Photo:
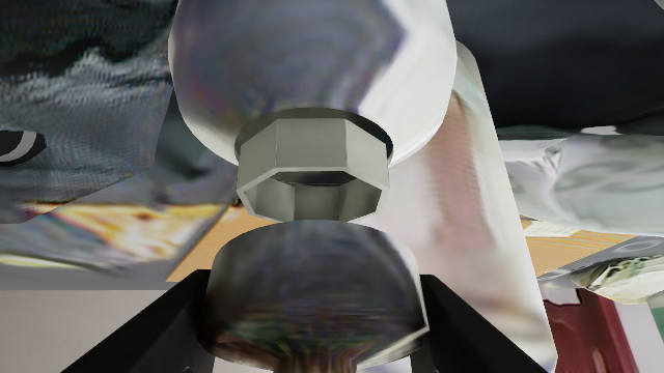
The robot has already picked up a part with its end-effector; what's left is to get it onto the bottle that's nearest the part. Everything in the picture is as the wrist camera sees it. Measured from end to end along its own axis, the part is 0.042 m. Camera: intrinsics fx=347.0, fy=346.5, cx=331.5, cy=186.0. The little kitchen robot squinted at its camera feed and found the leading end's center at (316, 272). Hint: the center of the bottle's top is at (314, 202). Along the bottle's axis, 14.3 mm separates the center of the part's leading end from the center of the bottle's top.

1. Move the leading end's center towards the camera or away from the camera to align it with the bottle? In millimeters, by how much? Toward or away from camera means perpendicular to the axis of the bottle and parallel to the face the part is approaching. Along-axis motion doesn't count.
0.0 mm

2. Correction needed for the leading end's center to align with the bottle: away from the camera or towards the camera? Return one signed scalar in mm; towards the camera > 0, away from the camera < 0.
0.0

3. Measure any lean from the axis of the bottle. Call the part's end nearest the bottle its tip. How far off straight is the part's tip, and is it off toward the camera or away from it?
13°, away from the camera

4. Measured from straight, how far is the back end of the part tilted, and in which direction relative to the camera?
13°, toward the camera

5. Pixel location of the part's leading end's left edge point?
(215, 272)

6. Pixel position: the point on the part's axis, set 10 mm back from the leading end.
(315, 327)

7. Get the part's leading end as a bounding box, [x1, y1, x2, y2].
[213, 215, 415, 309]

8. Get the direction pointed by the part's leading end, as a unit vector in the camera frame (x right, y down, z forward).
[-0.02, -0.76, 0.65]

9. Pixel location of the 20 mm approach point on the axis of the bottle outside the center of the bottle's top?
(312, 304)

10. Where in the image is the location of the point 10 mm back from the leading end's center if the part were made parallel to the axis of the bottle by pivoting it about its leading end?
(315, 330)

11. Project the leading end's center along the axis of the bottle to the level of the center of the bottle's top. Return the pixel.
(316, 203)
